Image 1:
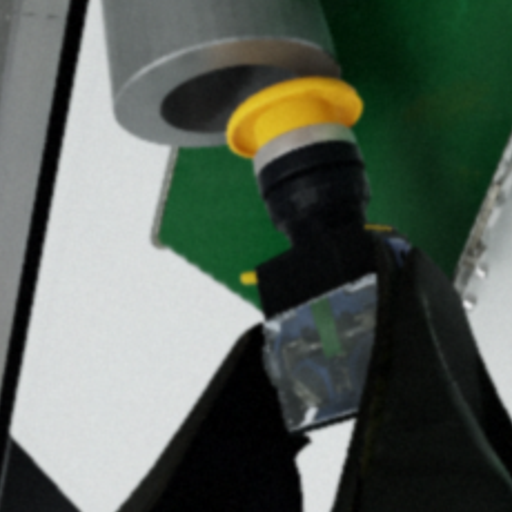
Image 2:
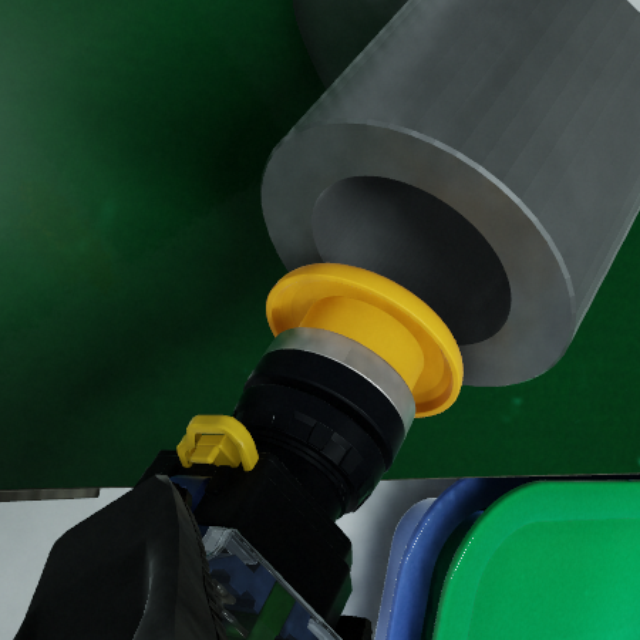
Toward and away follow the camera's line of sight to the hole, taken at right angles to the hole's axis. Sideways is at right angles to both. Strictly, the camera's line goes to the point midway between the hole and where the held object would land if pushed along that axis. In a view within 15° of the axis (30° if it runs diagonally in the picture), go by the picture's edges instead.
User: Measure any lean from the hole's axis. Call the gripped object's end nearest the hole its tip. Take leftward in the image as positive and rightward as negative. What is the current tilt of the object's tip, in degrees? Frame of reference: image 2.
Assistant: 5°
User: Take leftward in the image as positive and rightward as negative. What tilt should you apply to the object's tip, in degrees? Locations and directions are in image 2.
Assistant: -5°
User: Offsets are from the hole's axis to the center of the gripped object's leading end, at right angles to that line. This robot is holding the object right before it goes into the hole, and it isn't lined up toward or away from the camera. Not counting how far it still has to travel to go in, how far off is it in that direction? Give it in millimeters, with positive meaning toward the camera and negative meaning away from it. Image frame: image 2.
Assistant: -15.3 mm
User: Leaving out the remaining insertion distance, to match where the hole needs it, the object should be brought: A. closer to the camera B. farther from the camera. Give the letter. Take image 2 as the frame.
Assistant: A
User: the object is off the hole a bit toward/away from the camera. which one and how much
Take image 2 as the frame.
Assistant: away, 15.3 mm
